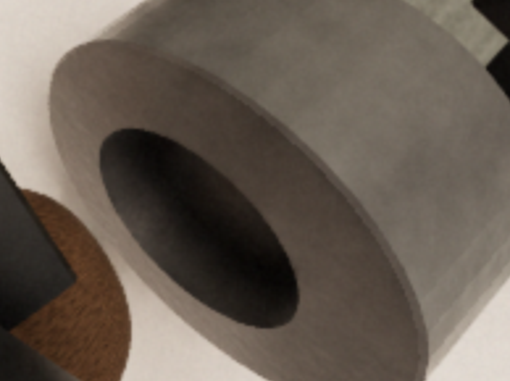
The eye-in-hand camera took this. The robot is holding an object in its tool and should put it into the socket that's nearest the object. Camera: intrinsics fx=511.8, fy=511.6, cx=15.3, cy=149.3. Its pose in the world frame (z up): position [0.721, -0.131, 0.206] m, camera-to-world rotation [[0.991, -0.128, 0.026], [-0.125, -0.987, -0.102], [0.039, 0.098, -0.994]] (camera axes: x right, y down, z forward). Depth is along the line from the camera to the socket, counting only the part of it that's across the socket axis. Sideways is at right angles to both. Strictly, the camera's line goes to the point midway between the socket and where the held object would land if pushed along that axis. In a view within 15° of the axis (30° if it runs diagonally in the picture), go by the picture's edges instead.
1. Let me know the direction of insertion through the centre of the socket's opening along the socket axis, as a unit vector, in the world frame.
[0.85, 0.43, -0.30]
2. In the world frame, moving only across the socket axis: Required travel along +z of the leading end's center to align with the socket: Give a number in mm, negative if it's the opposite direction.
0.0
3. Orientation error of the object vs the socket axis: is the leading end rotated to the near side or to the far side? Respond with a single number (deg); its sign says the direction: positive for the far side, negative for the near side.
-5.8
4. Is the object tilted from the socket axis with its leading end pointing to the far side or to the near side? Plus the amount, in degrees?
Near side, 5.8°
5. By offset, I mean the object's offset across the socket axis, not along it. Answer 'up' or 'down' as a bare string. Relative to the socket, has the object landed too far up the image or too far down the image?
up
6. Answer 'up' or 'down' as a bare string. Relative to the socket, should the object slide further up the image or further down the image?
down
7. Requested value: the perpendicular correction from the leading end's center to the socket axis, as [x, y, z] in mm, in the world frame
[3.8, -7.6, 0.0]
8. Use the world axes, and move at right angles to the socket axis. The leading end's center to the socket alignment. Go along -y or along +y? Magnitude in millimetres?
-y, 7.6 mm
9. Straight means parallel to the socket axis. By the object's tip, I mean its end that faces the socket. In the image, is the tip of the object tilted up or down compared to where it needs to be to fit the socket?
down
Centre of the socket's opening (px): [182, 229]
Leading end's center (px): [98, 251]
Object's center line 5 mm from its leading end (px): [78, 264]
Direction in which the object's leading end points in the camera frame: [0.85, -0.51, 0.15]
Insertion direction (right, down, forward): [0.78, -0.56, 0.28]
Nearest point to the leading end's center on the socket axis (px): [120, 283]
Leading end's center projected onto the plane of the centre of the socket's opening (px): [162, 197]
